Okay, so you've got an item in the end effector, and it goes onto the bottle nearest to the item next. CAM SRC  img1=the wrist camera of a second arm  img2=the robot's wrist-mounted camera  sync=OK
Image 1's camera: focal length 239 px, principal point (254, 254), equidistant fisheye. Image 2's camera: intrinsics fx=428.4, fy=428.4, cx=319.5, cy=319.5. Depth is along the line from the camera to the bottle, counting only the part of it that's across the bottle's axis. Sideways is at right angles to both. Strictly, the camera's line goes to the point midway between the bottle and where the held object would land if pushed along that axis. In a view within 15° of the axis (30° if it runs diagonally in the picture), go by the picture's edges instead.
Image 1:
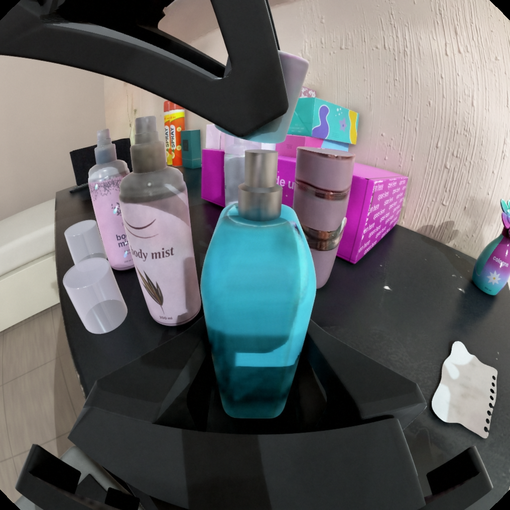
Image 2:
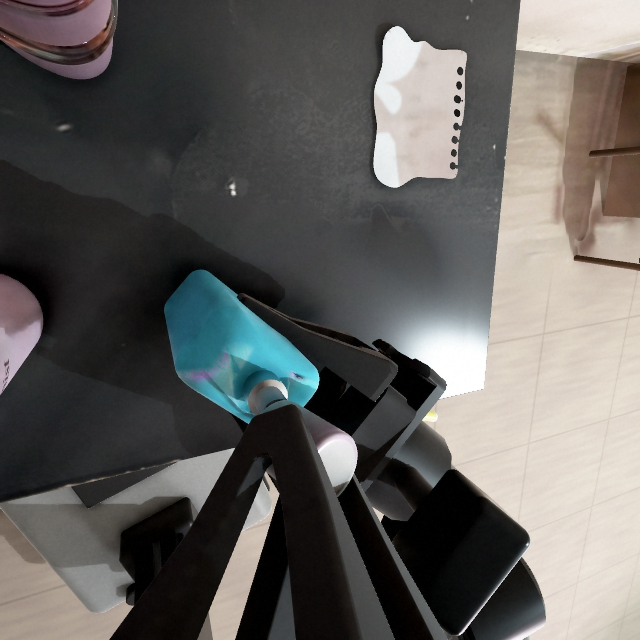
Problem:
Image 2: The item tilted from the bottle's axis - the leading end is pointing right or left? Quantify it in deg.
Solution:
Left, 17°
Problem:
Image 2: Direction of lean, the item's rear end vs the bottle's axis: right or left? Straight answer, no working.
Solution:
Right
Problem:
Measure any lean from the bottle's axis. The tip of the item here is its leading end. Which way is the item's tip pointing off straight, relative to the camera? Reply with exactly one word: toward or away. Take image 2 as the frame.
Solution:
toward
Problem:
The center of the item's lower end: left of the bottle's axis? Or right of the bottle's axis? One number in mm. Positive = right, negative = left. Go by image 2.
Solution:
-3
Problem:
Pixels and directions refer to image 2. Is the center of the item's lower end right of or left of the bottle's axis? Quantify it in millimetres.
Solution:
Left, 3 mm
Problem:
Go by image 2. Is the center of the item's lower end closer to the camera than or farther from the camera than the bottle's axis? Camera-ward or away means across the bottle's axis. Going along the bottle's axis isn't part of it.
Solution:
Farther
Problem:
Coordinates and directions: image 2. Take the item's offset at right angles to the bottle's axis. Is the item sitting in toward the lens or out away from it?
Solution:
out
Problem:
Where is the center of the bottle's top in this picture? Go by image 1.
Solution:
(261, 151)
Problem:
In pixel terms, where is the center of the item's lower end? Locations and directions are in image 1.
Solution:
(250, 129)
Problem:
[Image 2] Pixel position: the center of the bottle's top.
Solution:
(277, 413)
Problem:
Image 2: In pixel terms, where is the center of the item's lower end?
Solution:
(277, 433)
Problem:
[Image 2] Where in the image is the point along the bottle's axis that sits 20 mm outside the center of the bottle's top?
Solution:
(297, 446)
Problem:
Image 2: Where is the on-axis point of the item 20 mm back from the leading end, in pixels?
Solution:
(320, 463)
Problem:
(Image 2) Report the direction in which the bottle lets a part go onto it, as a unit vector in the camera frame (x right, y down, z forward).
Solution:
[-0.37, -0.26, 0.89]
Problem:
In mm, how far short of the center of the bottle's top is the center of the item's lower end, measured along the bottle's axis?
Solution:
7 mm
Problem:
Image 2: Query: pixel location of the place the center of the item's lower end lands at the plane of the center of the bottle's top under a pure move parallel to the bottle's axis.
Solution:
(271, 422)
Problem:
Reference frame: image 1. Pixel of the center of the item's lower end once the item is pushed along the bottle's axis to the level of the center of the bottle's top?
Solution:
(250, 151)
